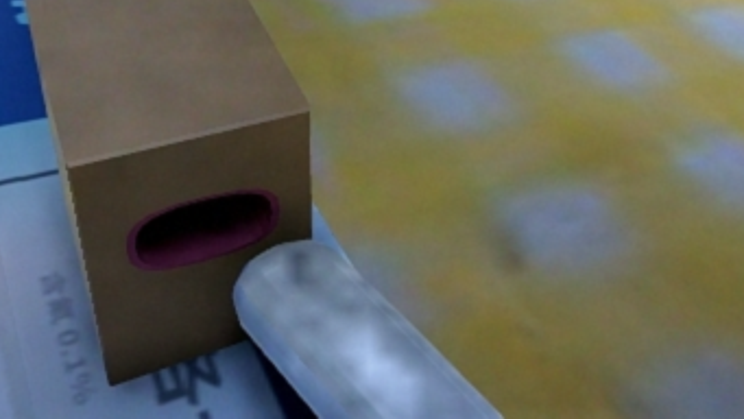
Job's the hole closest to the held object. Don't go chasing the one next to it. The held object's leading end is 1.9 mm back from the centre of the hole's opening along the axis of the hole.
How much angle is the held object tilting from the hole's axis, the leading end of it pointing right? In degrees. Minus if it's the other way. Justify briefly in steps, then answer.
Leading end at [264, 256]
20 mm back along its center line: [359, 366]
If it were straight, that would be at [318, 379]
The difference has a component of 43.7 px right
At about 9.38 px/mm, that's 43.7 / 9.38 = 4.7 mm
Its tail end leans asin(4.7 / 20) = 14° that way, so its leading end points left
Answer: -14
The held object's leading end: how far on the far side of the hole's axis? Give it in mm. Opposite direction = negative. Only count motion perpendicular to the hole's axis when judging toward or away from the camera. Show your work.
Leading end at [264, 256], hole at [206, 229]
Gap along the axis ≈ 1.9 mm
Pushed straight in, it lands at [259, 246]
Its miss has a component of 37.2 px away from the camera
Scale that way ≈ 5.61 px/mm
Offset = 37.2 / 5.61 = 6.6 mm
Answer: 6.6
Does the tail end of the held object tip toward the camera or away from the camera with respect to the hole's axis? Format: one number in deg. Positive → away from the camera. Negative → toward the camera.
7
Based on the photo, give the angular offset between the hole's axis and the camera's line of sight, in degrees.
45
